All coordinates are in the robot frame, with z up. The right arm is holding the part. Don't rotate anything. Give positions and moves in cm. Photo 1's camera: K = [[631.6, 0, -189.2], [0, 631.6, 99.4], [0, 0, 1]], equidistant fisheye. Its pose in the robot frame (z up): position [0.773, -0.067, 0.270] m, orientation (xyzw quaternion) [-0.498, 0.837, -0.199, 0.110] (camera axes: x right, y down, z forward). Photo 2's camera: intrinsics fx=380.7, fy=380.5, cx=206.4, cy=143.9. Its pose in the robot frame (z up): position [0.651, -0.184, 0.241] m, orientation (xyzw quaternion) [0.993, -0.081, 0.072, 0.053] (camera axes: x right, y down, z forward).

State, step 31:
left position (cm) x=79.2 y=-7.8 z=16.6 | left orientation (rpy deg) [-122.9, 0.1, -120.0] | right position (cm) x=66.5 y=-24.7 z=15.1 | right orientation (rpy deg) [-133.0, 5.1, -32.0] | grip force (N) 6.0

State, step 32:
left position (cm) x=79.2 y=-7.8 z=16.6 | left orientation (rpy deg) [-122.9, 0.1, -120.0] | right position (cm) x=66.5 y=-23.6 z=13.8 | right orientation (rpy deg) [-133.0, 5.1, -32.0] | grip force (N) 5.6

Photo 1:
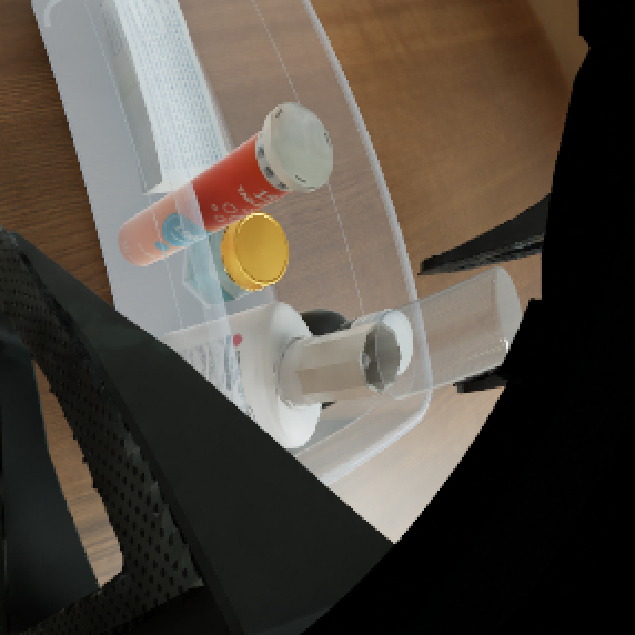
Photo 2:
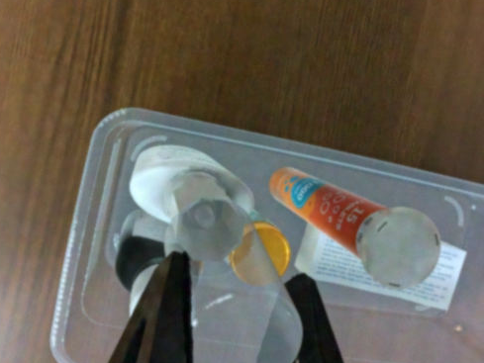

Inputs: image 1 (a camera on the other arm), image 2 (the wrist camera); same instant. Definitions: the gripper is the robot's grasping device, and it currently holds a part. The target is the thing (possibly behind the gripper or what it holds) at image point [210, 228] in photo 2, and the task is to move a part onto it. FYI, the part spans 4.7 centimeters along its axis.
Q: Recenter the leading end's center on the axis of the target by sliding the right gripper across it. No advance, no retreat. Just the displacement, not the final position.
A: x=0.2 y=0.2 z=0.0
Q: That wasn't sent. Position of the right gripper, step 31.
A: x=66.5 y=-24.7 z=15.1
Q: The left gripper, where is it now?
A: x=79.2 y=-7.8 z=16.6
